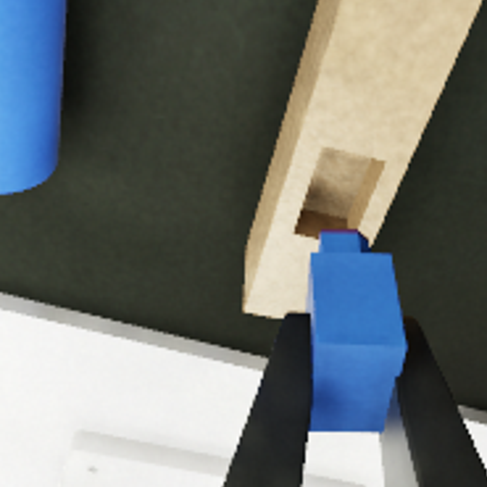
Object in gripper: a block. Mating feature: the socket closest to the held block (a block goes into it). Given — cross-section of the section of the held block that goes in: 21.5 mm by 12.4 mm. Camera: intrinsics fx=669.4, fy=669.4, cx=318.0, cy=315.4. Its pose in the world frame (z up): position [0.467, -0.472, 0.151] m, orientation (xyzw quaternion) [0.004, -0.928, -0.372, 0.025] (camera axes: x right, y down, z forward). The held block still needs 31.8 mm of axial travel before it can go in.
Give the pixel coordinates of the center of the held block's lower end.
(340, 266)
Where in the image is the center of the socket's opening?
(337, 199)
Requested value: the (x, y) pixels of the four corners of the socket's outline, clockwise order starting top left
(322, 145), (386, 161), (350, 246), (292, 234)
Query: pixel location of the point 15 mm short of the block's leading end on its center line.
(346, 331)
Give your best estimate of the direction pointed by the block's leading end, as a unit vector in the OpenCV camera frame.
[-0.04, -0.73, 0.68]
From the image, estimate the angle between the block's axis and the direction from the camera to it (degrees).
43
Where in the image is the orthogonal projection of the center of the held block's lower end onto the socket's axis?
(348, 299)
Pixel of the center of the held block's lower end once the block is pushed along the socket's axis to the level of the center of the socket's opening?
(329, 168)
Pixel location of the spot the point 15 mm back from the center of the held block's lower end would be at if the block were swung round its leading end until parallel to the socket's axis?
(346, 328)
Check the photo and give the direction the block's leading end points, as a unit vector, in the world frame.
[0.00, -0.06, -1.00]
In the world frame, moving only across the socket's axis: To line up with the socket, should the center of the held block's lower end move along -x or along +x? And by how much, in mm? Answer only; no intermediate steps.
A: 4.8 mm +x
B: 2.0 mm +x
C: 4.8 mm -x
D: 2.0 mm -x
D
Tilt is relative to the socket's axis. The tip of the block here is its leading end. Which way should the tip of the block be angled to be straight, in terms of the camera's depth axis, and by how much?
Away from the camera, 3°
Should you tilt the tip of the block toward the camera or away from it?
away
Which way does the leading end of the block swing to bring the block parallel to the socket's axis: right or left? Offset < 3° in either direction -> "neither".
neither
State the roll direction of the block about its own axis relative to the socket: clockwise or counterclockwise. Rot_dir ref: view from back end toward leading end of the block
Counterclockwise
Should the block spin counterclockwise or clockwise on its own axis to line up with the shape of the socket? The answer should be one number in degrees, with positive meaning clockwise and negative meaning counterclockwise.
+13
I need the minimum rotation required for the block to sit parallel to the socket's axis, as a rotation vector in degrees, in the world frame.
[3, 0, 0]
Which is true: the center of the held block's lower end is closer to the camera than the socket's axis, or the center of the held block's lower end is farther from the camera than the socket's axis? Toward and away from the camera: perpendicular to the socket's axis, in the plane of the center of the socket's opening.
Closer
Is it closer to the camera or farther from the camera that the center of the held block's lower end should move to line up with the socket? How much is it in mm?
7.7 mm farther
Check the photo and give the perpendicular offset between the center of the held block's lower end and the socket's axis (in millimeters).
7.8
